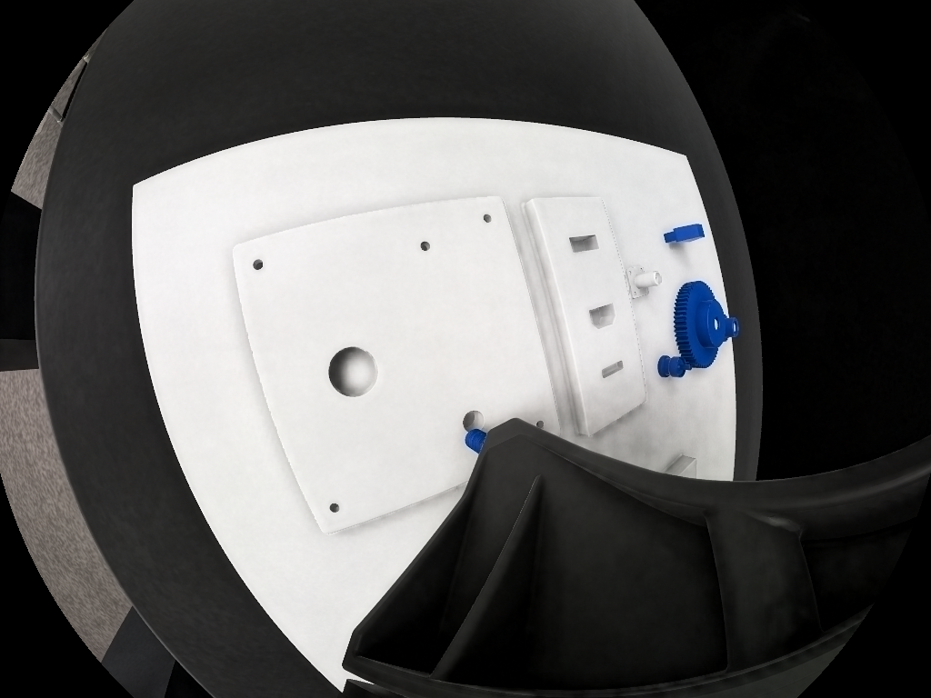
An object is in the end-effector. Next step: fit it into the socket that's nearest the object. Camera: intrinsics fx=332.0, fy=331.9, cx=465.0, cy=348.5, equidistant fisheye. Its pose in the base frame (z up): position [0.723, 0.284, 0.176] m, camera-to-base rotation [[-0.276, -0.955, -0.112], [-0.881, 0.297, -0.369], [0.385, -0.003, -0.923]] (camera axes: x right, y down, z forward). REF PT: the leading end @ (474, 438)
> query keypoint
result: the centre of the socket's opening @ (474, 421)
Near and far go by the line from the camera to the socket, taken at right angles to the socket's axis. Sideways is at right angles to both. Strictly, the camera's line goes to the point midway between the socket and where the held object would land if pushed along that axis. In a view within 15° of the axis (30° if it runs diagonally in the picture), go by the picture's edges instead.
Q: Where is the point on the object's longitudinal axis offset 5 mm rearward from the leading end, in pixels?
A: (480, 441)
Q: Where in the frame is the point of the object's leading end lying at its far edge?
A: (482, 442)
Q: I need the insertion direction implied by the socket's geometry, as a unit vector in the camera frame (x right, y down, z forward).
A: [-0.39, 0.00, 0.92]
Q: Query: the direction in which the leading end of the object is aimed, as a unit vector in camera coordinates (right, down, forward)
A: [-0.39, -0.01, 0.92]
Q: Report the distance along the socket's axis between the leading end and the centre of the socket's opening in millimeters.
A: 2.5 mm
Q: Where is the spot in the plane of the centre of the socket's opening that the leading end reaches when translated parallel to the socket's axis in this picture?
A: (471, 436)
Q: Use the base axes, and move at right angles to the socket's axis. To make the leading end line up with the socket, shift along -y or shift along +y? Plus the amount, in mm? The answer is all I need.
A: -y, 2.7 mm
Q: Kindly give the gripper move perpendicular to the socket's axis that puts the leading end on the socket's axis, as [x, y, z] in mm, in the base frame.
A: [5.5, -2.7, 0.0]
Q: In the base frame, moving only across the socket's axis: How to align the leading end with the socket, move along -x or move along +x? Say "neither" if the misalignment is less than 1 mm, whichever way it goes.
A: +x
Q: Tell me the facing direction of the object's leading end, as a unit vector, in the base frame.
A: [0.02, 0.00, -1.00]
